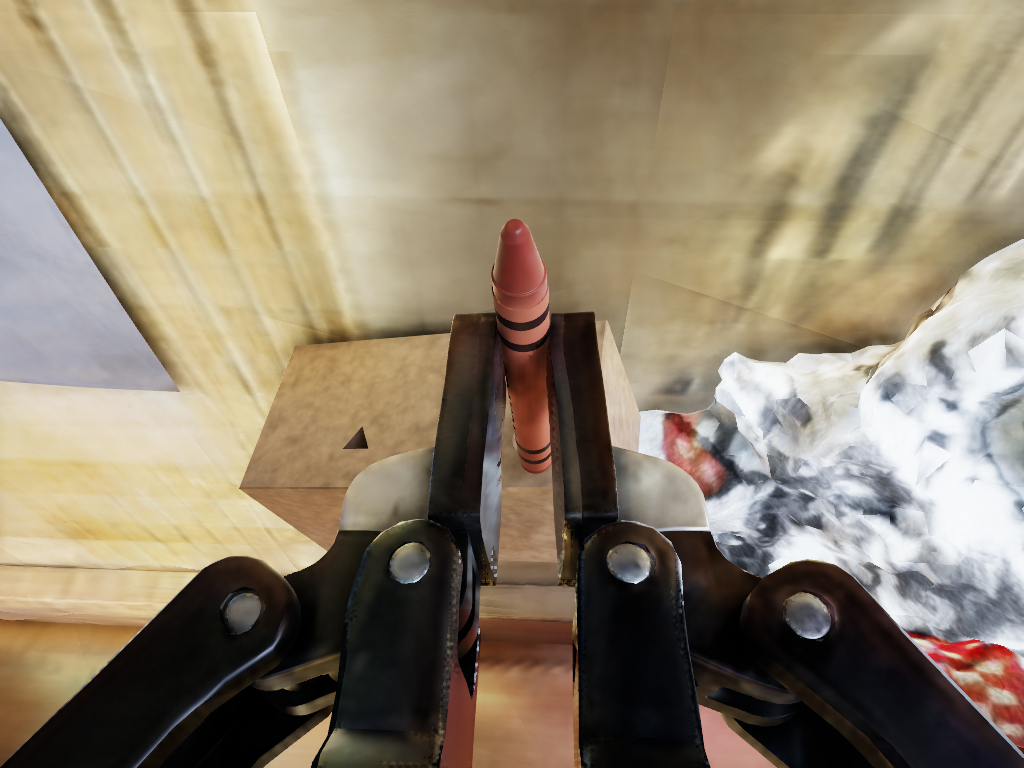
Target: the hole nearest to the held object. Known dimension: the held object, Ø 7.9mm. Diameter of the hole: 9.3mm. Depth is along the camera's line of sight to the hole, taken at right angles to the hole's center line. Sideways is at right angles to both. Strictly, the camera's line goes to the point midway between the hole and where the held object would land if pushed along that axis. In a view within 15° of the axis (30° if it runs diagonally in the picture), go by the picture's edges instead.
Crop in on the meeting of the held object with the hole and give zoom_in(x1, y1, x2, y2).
zoom_in(430, 360, 620, 550)
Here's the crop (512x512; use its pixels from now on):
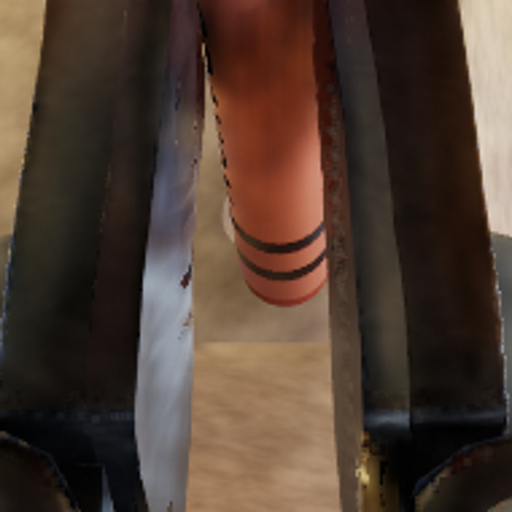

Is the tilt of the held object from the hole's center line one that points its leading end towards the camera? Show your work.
Leading end at (285, 267)
30 mm back along its center line: (272, 128)
If it were straight, that would be at (166, 76)
The difference has a component of 87.3 px towards the camera
At about 10.78 px/mm, that's 87.3 / 10.78 = 8.1 mm
Its back end leans asin(8.1 / 30) = 16° that way, so its leading end points away from the camera
So: No

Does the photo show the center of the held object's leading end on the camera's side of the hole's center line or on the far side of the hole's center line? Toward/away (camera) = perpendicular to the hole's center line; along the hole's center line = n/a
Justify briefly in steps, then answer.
Leading end at (285, 267), hole at (271, 207)
Gap along the axis ≈ 3.5 mm
Pushed straight in, it lands at (297, 285)
Its miss has a component of 80.5 px towards the camera
Scale that way ≈ 9.42 px/mm
Offset = 80.5 / 9.42 = 8.5 mm
So: Camera's side

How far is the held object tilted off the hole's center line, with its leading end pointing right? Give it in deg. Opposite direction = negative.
-9
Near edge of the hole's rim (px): (294, 243)
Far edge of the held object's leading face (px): (265, 230)
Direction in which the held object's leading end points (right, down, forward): [0.06, 0.43, 0.90]
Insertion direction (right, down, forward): [0.32, 0.55, 0.77]
